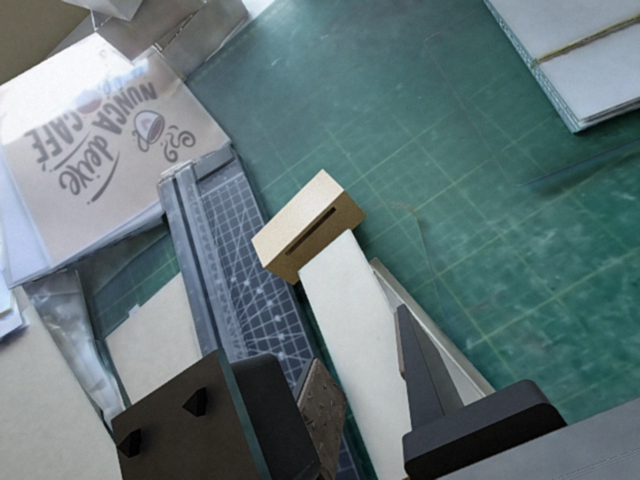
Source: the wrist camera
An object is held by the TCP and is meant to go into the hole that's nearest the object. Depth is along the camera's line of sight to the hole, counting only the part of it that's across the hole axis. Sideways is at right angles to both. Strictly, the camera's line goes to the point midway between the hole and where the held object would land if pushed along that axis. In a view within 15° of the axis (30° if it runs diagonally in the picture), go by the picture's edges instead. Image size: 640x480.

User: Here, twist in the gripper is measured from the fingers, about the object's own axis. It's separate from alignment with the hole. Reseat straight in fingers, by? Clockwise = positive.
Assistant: +11.3°
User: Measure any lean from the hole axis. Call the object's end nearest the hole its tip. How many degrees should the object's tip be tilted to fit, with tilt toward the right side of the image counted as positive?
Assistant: -8.7°
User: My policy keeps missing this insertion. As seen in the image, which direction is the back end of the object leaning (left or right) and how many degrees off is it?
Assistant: Left, 8.7 degrees
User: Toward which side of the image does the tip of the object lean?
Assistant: Right
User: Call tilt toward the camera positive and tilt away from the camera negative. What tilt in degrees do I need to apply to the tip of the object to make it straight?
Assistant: -12.2°
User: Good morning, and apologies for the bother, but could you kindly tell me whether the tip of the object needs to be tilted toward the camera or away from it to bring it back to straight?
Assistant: Away
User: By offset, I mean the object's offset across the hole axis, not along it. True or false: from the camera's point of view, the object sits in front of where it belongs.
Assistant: True
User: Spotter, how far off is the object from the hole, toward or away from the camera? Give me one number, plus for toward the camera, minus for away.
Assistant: +3.3 mm
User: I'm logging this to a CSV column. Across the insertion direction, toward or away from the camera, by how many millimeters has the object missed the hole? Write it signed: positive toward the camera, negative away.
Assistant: 3.3
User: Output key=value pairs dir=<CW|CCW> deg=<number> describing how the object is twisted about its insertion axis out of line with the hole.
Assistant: dir=CCW deg=11.9
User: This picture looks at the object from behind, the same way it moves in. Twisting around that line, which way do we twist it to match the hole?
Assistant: Clockwise.
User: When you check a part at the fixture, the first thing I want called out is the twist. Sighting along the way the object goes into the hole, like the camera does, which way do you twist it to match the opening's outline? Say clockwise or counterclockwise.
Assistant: clockwise
